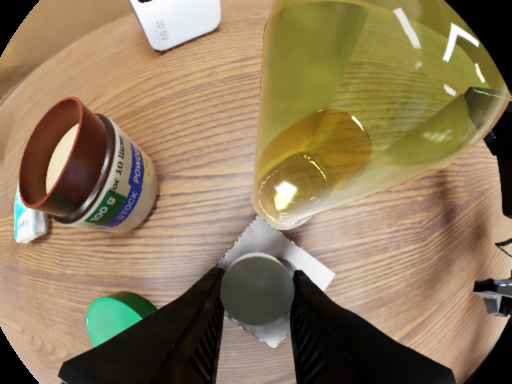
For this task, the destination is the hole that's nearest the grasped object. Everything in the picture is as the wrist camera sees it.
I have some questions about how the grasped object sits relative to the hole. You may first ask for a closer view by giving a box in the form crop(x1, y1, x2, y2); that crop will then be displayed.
crop(180, 230, 330, 380)
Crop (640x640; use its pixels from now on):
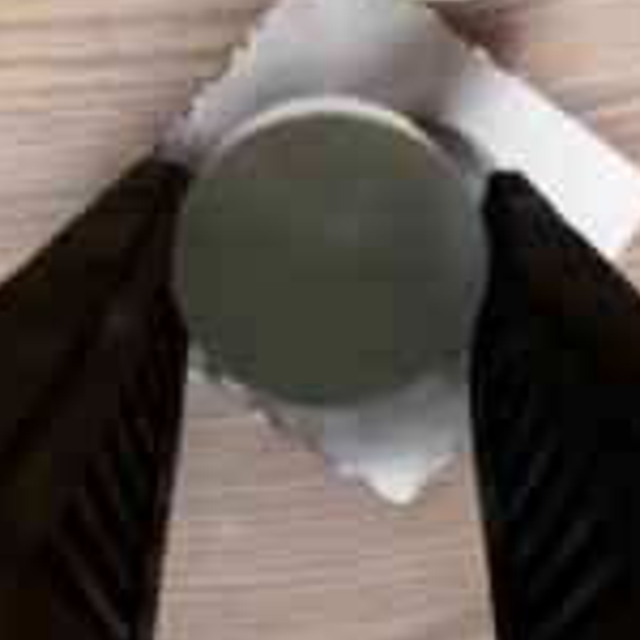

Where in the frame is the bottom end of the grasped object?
[327, 228]

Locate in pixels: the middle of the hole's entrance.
[381, 248]

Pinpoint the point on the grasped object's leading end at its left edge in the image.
[192, 226]

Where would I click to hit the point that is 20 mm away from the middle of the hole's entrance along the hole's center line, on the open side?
[397, 290]

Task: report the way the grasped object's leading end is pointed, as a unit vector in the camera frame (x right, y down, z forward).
[0.00, 0.25, 0.97]

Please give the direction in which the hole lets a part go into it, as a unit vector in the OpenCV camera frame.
[-0.02, 0.25, 0.97]

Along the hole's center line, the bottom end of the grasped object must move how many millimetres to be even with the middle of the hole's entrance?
Unclear from nearly end-on: about 0 to 7 mm. A side view would help.

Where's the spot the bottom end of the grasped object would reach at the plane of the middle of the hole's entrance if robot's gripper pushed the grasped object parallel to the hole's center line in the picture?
[327, 226]

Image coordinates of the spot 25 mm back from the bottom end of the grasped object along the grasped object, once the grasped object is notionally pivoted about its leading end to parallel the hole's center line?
[334, 280]

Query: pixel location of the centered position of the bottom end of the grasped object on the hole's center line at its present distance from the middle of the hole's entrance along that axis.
[382, 251]

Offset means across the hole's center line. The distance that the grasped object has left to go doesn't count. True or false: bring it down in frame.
True
